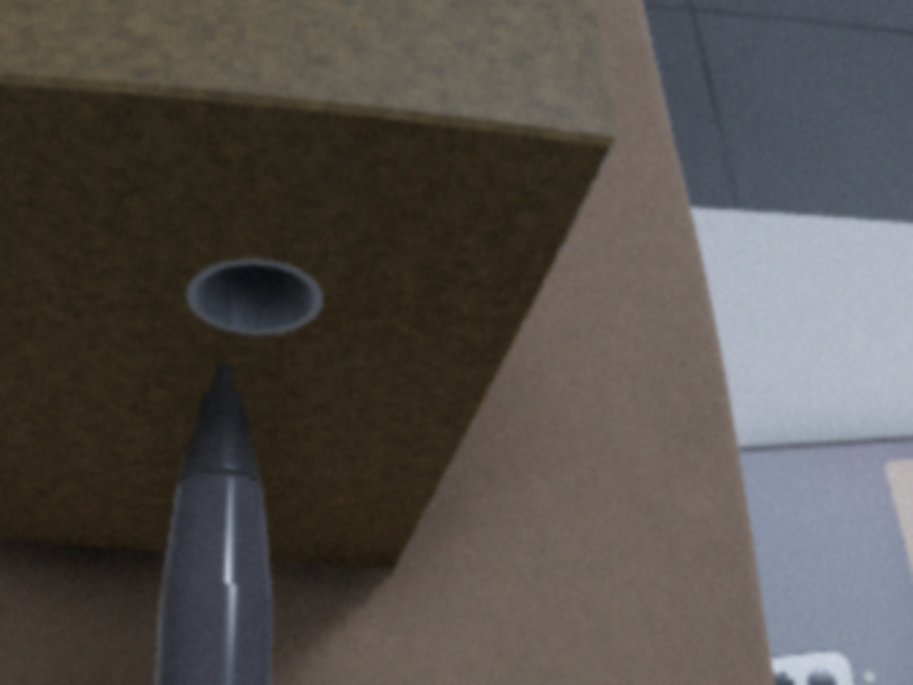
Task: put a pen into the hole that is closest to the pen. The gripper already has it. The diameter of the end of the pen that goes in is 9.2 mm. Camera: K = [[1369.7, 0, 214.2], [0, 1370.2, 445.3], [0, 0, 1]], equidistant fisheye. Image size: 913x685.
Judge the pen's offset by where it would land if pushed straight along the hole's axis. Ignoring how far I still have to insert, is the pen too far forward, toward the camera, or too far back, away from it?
It's too far back.
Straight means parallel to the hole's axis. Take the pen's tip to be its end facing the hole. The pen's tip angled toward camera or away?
toward
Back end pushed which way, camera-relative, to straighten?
Toward the camera.
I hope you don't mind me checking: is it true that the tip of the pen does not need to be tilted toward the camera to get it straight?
Yes
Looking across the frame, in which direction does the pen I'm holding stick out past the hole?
To the left.
